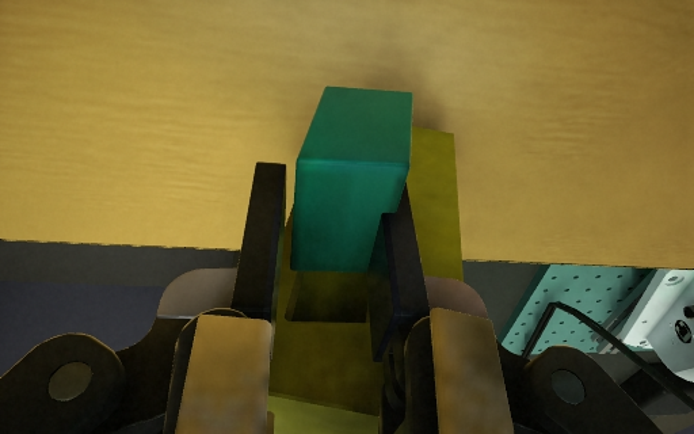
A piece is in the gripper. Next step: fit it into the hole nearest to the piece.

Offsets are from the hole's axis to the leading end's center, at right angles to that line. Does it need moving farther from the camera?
No.

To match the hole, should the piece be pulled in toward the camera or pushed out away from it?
Pulled in

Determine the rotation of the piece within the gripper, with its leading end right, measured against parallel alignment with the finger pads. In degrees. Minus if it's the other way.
1

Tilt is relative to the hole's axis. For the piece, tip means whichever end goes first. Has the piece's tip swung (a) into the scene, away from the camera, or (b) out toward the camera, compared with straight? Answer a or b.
b
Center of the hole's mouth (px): [337, 273]
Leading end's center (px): [343, 229]
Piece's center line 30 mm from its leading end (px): [356, 134]
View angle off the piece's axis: 45°
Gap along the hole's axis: 16.6 mm
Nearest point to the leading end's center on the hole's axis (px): [342, 236]
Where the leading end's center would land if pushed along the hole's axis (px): [337, 266]
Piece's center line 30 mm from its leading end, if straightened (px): [357, 138]
